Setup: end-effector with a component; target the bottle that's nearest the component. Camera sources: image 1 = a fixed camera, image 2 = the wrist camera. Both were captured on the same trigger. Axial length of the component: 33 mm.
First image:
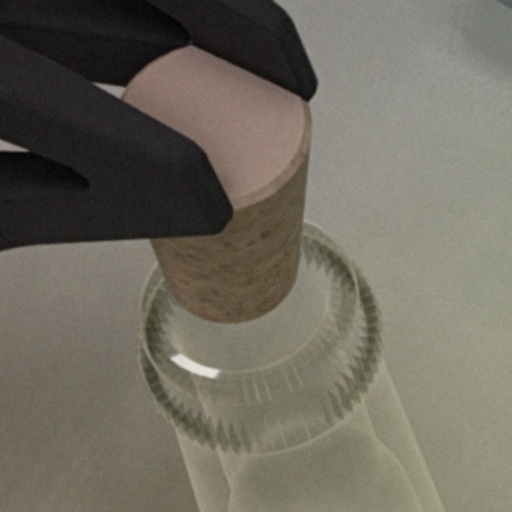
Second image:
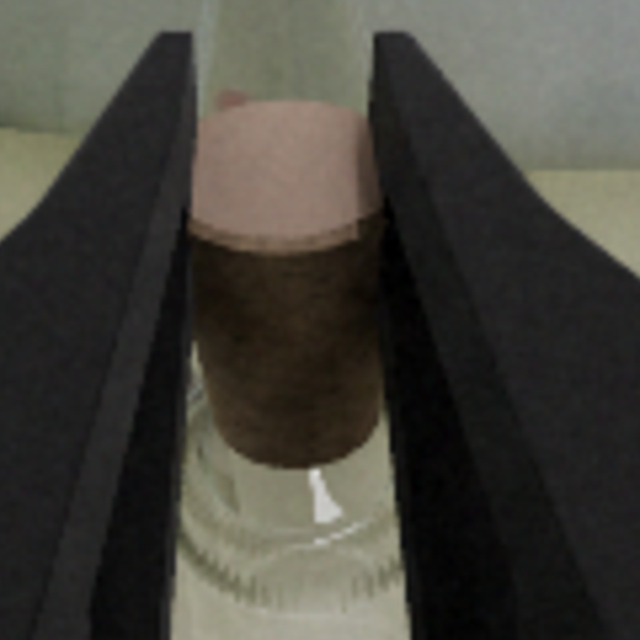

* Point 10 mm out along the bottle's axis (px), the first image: (228, 249)
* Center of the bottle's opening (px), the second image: (299, 440)
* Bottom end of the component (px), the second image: (297, 415)
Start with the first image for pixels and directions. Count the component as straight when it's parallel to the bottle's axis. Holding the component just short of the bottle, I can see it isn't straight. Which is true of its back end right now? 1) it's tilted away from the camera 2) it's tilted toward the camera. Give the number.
2
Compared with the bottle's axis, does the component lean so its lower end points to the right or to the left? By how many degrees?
Left, 6°
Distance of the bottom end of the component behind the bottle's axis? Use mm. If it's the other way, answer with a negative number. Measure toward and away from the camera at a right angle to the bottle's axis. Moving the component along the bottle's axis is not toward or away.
0.3
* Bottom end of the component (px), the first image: (231, 267)
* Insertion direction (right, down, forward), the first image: [0.18, 0.51, 0.84]
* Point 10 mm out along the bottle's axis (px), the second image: (295, 390)
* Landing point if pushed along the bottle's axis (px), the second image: (299, 443)
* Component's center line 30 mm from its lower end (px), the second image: (285, 194)
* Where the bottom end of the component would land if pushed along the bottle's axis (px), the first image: (241, 294)
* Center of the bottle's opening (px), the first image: (243, 294)
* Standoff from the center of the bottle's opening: 5.9 mm
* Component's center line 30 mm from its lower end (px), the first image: (213, 138)
